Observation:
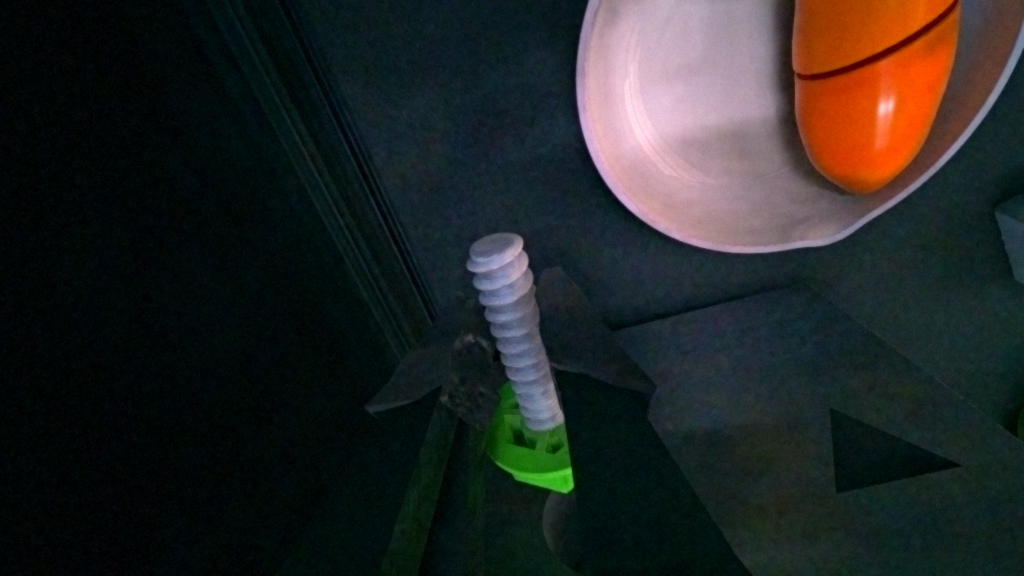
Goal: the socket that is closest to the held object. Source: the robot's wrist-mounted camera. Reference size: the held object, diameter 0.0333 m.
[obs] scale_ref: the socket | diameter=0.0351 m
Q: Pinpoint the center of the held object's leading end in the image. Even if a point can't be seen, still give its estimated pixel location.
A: [557, 446]

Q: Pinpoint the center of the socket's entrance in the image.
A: [605, 513]

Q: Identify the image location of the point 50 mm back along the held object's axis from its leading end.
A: [505, 286]

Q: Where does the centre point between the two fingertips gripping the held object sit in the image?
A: [516, 293]

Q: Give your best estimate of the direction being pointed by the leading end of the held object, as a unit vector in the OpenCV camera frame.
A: [0.26, 0.81, 0.52]

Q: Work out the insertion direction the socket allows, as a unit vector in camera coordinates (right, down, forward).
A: [0.26, 0.85, 0.45]

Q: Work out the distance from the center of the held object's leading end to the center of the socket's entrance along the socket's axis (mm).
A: 26.3 mm

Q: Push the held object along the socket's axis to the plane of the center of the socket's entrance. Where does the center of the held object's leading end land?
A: [578, 513]

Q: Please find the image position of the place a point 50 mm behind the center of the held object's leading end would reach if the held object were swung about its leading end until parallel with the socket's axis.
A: [504, 276]

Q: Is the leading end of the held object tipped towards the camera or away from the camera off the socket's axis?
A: Away

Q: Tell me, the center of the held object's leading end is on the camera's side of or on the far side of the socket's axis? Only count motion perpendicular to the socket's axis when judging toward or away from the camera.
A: Far side

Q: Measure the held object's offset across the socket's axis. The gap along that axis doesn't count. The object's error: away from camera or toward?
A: Away from the camera.

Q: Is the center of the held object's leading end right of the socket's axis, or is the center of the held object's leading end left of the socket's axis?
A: Left

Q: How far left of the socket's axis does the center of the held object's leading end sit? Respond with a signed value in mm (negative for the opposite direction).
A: 7.0
